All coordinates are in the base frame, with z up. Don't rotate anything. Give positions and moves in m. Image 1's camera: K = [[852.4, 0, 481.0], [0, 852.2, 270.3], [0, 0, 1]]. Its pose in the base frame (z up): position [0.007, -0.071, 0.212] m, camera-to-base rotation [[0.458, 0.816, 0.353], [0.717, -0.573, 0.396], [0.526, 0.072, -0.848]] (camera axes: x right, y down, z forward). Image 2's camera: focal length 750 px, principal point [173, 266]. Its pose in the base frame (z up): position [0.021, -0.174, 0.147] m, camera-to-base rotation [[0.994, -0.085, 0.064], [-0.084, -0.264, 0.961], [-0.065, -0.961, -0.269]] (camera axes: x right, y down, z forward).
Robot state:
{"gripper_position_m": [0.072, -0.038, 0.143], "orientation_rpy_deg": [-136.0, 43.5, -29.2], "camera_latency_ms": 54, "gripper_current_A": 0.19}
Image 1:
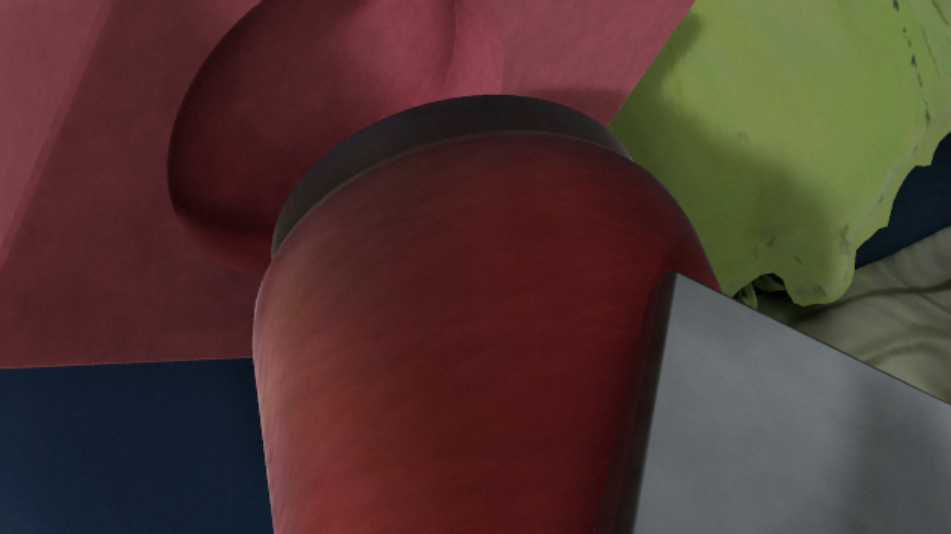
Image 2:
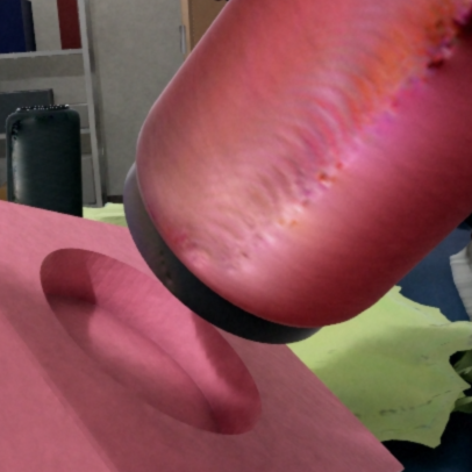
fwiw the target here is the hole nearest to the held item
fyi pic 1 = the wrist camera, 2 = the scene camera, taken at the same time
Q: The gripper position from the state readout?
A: [0.072, -0.038, 0.143]
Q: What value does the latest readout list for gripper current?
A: 0.19 A
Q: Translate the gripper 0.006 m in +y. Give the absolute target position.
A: [0.072, -0.032, 0.143]
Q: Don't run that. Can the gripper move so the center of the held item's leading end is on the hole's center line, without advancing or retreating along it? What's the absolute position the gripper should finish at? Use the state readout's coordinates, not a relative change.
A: [0.071, -0.039, 0.143]
